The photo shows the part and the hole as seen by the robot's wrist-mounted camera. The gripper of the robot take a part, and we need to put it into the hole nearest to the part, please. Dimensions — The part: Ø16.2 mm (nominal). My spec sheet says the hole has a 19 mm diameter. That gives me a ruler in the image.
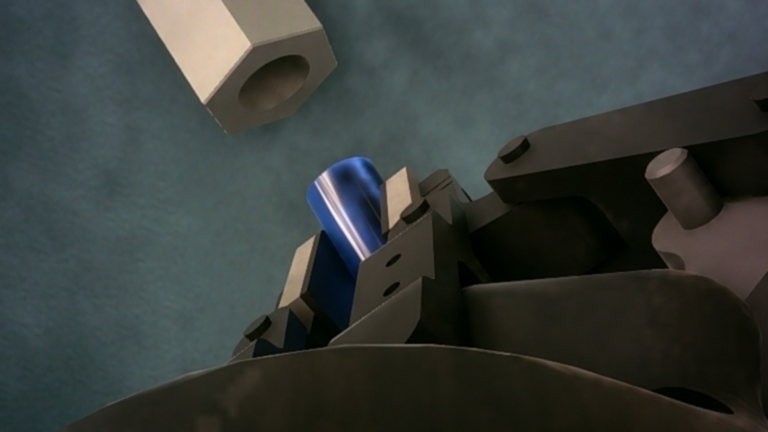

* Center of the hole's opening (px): x=274, y=84
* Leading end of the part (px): x=340, y=182
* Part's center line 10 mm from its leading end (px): x=362, y=217
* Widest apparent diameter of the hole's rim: 82 px
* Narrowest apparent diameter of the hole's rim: 41 px
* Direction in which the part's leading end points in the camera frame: [-0.49, -0.76, 0.42]
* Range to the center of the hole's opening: 20.6 cm
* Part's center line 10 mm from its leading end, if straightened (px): x=365, y=218
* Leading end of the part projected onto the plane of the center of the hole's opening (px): x=267, y=75

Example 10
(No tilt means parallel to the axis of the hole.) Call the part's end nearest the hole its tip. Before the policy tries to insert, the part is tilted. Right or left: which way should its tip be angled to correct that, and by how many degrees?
Left, 2 degrees

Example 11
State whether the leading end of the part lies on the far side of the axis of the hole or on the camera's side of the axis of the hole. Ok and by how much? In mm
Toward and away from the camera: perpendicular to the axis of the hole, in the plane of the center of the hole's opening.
5.0 mm to the camera's side

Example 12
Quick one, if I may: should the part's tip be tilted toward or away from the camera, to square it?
Toward
